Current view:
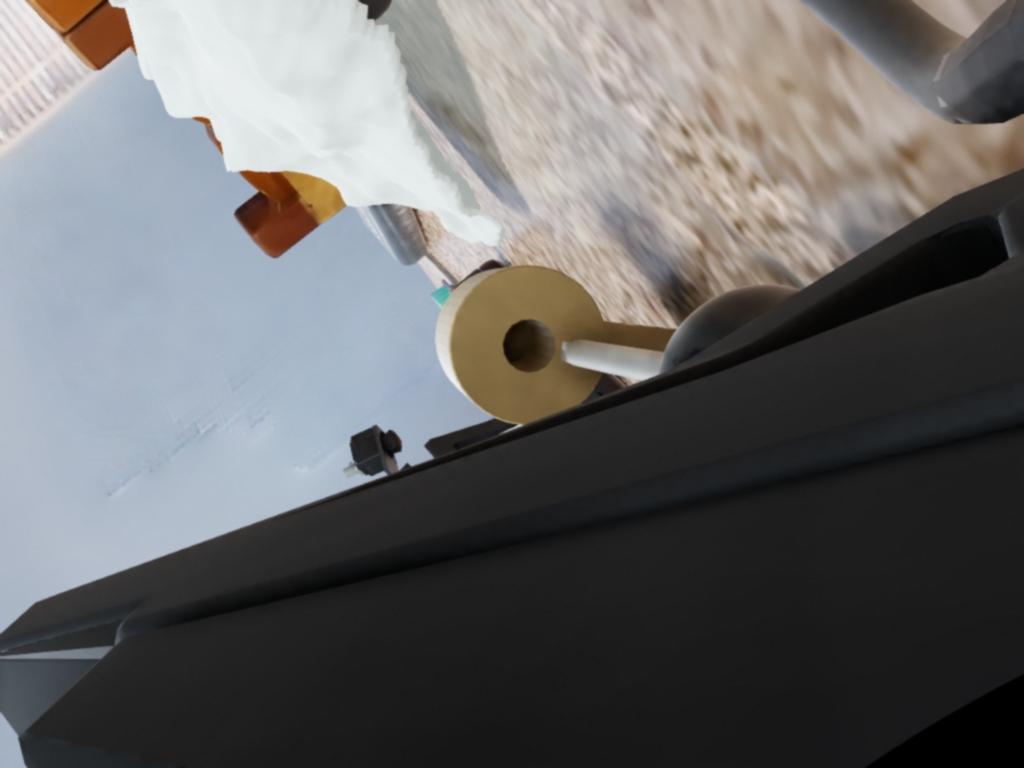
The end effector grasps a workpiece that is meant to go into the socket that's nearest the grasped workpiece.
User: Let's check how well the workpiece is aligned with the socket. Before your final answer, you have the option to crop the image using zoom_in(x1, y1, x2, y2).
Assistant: zoom_in(480, 280, 650, 450)
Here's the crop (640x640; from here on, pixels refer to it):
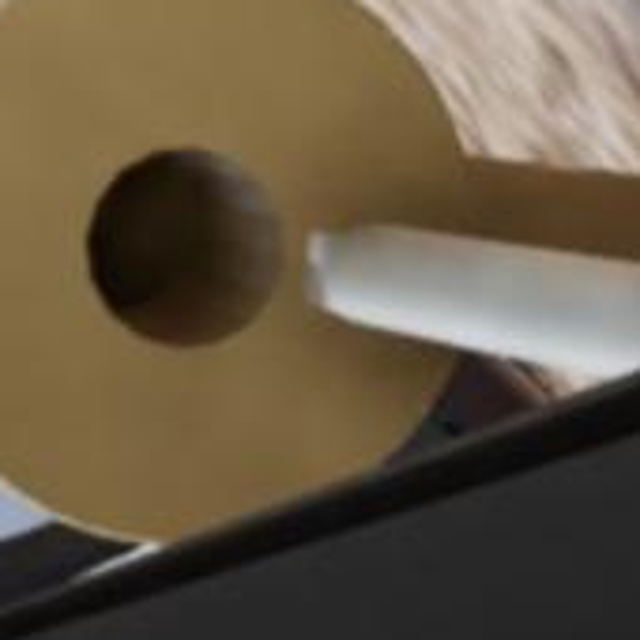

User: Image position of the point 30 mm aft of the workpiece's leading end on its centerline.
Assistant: x=503, y=297

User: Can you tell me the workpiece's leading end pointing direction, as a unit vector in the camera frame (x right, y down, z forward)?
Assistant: [-0.24, -0.08, 0.97]

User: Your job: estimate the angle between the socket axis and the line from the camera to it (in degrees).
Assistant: 9 degrees

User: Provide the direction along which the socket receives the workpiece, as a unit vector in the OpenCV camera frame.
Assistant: [-0.13, -0.08, 0.99]

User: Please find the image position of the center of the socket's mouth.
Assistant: x=185, y=247

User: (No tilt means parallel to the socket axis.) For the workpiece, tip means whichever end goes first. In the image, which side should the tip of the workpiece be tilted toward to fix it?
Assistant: Right

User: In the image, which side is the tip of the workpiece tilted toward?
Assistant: Left

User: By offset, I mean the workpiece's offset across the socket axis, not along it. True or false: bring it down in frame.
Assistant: False

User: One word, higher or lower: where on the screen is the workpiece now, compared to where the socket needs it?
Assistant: lower

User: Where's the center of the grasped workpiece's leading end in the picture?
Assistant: x=317, y=264

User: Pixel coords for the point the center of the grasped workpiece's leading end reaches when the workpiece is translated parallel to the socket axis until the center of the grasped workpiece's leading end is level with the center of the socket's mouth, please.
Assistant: x=310, y=262

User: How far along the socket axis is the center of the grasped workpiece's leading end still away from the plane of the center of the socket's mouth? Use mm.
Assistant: Hard to tell from nearly end-on: about 0 to 6 mm. A side view would settle it.

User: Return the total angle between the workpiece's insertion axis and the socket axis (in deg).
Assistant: 6 degrees
